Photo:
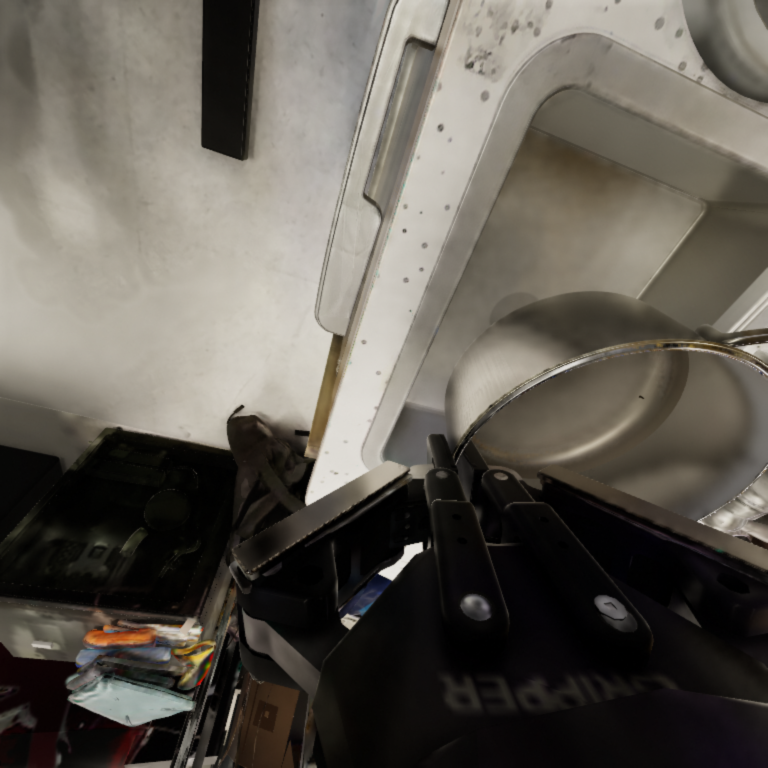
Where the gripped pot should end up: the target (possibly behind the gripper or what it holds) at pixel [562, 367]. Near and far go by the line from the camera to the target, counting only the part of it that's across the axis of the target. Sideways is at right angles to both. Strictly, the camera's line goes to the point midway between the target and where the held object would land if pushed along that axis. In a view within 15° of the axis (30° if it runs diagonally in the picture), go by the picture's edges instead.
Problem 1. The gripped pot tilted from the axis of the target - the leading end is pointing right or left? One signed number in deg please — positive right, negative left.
+1
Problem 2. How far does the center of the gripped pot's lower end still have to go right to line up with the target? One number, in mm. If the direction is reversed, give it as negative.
+11.2
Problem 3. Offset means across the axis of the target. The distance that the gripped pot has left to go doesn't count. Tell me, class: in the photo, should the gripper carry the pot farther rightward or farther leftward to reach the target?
It should carry it farther rightward.
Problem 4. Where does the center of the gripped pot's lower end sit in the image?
(549, 386)
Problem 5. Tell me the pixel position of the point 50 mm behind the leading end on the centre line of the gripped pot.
(590, 456)
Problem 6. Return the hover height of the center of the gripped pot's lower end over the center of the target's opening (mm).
17.7 mm
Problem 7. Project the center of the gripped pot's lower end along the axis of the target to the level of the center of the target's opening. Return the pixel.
(538, 369)
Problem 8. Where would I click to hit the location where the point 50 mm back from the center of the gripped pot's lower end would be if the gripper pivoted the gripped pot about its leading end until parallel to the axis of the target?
(592, 454)
